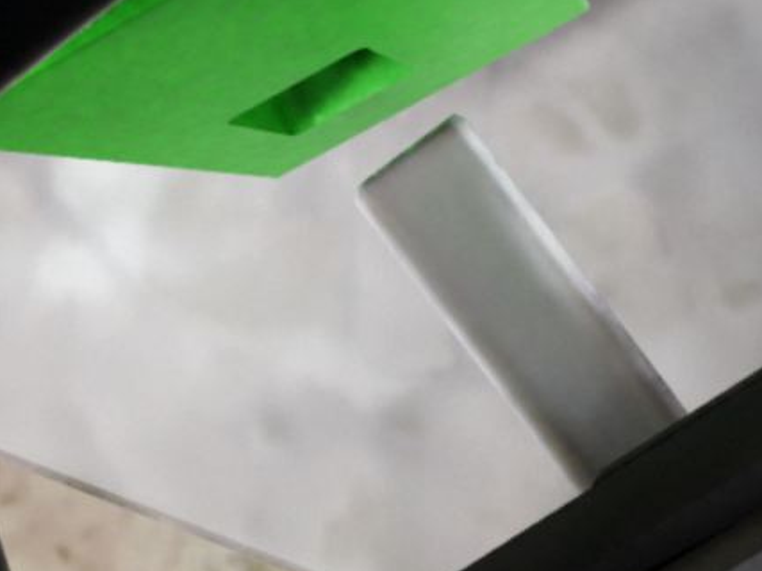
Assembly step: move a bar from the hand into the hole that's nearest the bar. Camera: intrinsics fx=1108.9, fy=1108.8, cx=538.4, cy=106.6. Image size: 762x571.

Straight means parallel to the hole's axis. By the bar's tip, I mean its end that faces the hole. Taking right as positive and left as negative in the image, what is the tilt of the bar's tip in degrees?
-12°

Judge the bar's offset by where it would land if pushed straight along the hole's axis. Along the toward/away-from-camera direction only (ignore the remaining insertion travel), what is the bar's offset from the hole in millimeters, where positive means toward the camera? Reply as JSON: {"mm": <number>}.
{"mm": -4.6}

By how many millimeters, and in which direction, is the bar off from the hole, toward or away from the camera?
4.6 mm away from the camera

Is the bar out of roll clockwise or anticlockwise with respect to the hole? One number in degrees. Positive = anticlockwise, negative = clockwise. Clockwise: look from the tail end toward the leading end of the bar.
-11

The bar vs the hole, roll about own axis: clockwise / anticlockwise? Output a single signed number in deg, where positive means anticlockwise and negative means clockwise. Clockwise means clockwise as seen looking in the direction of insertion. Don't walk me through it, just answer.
-11

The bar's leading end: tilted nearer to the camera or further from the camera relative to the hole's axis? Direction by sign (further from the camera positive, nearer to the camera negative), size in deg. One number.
-14

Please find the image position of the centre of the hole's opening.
(326, 95)

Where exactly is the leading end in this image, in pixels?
(407, 149)

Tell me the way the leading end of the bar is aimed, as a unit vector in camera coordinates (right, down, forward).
[-0.60, -0.80, -0.07]

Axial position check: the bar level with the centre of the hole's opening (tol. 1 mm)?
no

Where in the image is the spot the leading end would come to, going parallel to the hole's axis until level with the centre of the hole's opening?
(376, 85)
